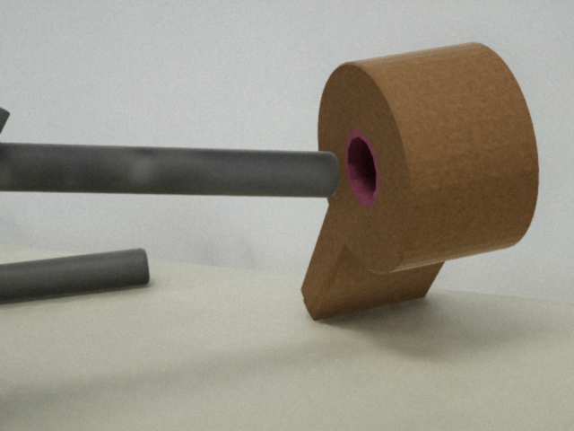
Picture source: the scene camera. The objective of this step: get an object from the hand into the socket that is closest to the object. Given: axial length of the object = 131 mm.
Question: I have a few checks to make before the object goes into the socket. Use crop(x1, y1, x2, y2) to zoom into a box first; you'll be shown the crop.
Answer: crop(230, 40, 460, 270)
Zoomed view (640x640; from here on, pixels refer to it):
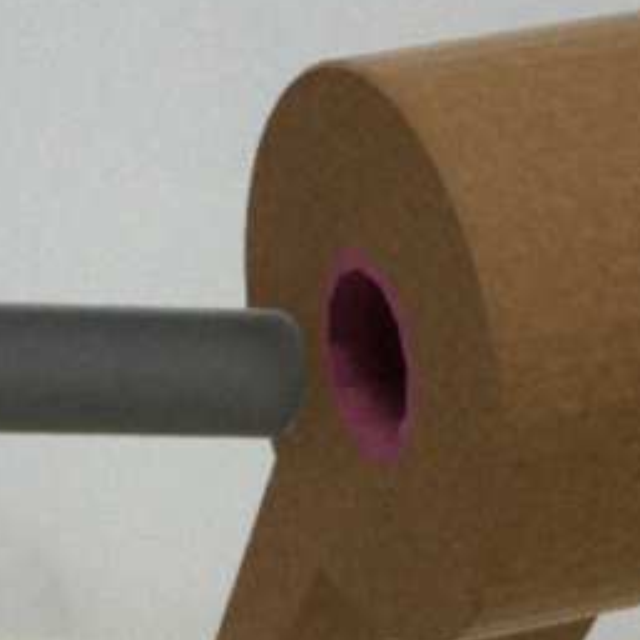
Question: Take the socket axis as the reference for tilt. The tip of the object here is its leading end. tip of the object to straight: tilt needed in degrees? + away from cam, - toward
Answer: +2°
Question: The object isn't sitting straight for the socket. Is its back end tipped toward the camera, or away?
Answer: Away
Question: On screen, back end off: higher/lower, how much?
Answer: Higher, 11°
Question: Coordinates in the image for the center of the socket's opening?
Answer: (367, 357)
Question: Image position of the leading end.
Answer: (290, 374)
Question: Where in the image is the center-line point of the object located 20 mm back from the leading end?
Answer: (68, 369)
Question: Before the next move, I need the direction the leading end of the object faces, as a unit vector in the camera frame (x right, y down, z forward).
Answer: [0.94, 0.01, 0.33]
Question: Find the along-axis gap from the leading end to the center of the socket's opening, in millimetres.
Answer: 7 mm
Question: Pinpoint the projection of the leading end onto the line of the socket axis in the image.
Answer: (289, 372)
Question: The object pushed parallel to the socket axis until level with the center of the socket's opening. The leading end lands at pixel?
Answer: (368, 360)
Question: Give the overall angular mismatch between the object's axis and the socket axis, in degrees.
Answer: 11°
